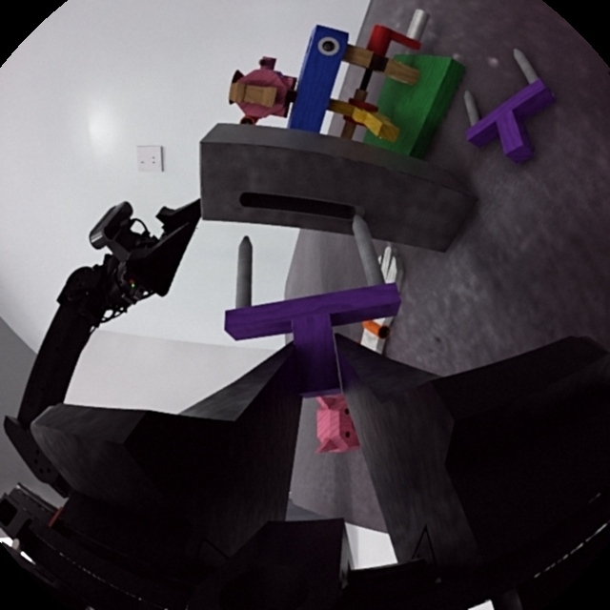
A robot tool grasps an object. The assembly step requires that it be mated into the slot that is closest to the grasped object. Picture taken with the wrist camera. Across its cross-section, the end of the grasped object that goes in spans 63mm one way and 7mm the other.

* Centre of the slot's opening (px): (299, 205)
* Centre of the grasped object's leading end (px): (300, 225)
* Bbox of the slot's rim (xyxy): [239, 191, 358, 220]
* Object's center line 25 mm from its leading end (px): (305, 265)
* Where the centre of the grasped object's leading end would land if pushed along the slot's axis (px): (299, 206)
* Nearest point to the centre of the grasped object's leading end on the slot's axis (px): (300, 224)
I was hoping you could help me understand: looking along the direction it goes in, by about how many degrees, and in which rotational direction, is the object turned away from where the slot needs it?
21° counterclockwise
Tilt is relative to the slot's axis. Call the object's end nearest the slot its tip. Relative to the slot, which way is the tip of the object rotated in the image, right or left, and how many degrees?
Left, 2 degrees
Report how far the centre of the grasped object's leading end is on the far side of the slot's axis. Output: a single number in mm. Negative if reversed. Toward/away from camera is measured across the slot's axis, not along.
1
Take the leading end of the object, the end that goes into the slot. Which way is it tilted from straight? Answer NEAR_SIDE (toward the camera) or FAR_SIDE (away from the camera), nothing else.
NEAR_SIDE
